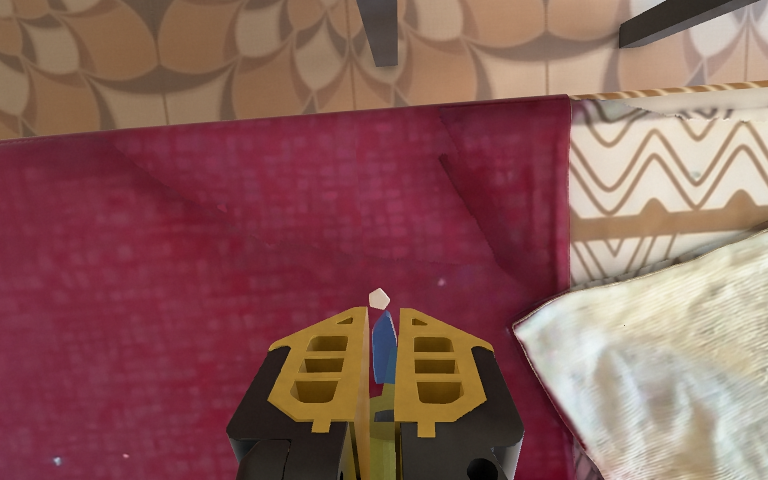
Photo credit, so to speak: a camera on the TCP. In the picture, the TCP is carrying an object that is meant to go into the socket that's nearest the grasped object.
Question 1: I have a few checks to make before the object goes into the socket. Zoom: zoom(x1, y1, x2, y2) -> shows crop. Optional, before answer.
zoom(280, 290, 470, 480)
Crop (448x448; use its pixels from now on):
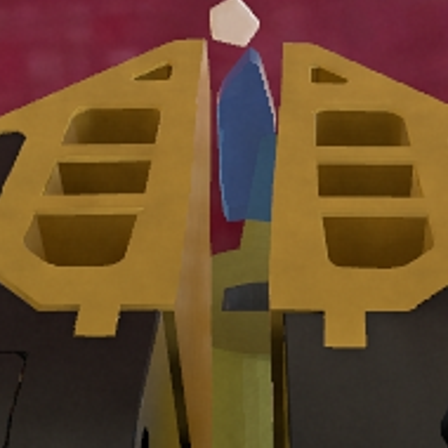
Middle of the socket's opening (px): x=268, y=296
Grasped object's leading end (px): x=251, y=215
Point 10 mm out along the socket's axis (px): x=267, y=237
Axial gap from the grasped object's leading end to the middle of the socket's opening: 17.2 mm
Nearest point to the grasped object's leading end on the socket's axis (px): x=266, y=194
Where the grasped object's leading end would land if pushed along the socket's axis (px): x=253, y=320
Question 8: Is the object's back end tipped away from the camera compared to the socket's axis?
No
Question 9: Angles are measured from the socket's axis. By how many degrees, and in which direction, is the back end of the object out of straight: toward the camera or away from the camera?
23°, toward the camera
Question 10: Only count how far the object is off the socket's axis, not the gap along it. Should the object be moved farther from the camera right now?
Yes
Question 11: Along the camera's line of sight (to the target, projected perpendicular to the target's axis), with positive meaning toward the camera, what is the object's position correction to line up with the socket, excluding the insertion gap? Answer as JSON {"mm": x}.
{"mm": -7.1}
